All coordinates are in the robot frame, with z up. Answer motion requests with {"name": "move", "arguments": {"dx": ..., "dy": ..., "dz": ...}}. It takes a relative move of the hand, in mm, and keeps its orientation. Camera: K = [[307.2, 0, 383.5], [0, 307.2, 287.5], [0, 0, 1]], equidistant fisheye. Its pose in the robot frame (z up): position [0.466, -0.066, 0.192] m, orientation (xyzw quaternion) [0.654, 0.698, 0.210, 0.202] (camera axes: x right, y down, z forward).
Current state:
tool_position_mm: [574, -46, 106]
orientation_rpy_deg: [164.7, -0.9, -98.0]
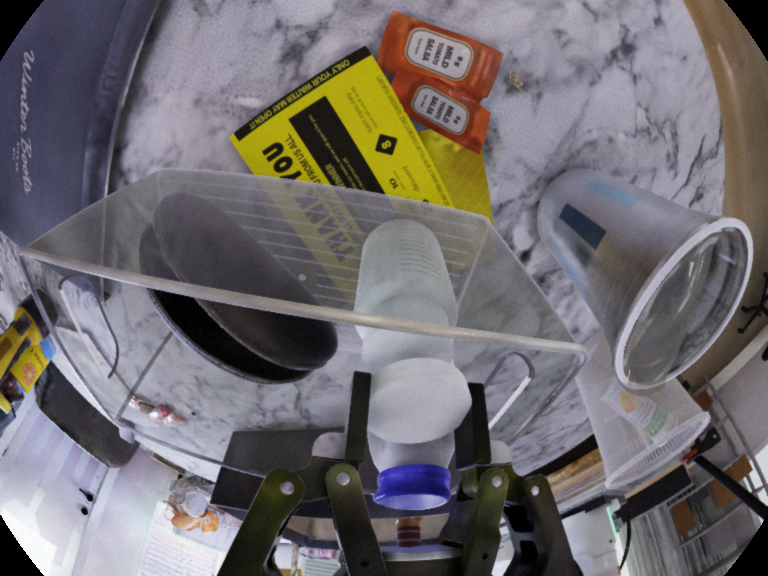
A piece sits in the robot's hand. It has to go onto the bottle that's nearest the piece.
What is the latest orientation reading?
[164.7, -0.9, -98.0]
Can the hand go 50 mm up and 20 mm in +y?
{"name": "move", "arguments": {"dx": 0, "dy": 20, "dz": 50}}
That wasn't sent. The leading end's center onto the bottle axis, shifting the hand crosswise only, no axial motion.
{"name": "move", "arguments": {"dx": -13, "dy": -4, "dz": 0}}
